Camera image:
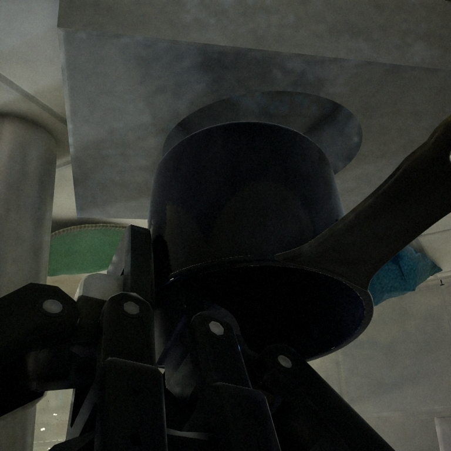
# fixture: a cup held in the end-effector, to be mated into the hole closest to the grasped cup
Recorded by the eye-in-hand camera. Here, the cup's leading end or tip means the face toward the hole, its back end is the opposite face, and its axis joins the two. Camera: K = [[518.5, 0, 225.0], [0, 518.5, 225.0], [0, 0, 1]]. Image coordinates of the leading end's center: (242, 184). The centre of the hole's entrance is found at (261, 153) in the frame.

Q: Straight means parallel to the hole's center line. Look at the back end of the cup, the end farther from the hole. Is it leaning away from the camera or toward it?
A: Toward it

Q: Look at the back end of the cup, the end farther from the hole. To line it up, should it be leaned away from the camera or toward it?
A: Away

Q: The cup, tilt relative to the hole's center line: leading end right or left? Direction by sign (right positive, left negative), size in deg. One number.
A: 0

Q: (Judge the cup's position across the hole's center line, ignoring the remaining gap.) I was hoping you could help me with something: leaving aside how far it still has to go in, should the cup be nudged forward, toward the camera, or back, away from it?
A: forward

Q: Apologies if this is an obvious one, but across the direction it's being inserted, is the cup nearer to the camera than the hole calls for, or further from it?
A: further
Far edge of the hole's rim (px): (264, 197)
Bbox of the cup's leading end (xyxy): [155, 118, 329, 235]
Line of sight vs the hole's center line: 59°
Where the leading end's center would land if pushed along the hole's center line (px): (240, 160)
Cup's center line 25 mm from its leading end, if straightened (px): (247, 243)
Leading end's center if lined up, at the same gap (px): (264, 178)
